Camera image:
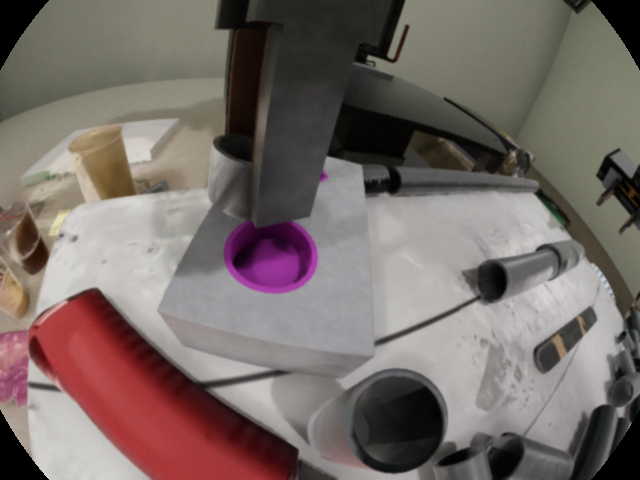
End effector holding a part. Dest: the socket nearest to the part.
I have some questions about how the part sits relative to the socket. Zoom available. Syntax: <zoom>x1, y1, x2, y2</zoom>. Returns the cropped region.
<zoom>160, 130, 370, 340</zoom>
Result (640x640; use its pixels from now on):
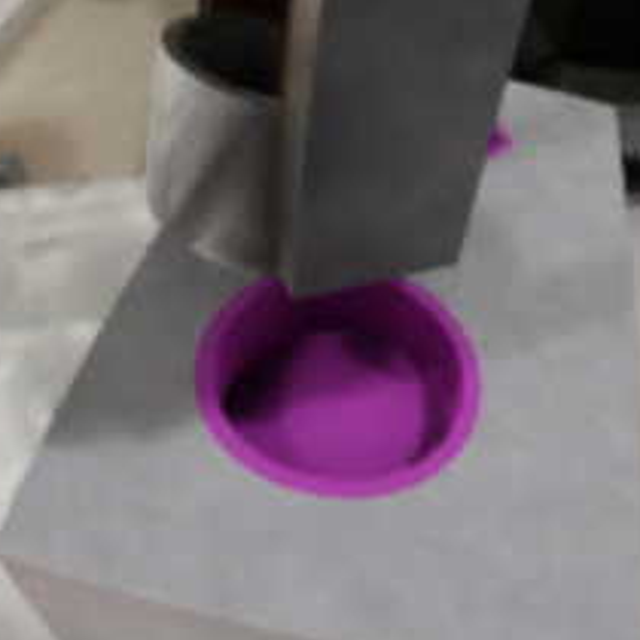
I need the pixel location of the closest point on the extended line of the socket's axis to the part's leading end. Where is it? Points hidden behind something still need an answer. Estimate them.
(353, 283)
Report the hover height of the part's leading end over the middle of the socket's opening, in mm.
12.6
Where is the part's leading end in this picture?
(259, 207)
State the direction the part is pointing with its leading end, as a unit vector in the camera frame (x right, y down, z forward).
[-0.36, 0.75, 0.56]
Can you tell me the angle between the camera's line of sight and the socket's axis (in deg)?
40
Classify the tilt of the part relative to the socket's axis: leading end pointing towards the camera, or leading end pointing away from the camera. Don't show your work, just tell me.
Towards
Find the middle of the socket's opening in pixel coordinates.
(343, 365)
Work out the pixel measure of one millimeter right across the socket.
9.1
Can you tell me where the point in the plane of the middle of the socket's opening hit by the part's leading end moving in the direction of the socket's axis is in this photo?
(257, 290)
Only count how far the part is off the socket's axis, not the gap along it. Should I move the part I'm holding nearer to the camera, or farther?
I should move it nearer.
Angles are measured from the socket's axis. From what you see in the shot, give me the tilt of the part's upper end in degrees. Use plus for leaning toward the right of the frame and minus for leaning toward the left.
10°
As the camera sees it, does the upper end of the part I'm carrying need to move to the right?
No
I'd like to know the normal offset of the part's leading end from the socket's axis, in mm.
14.9
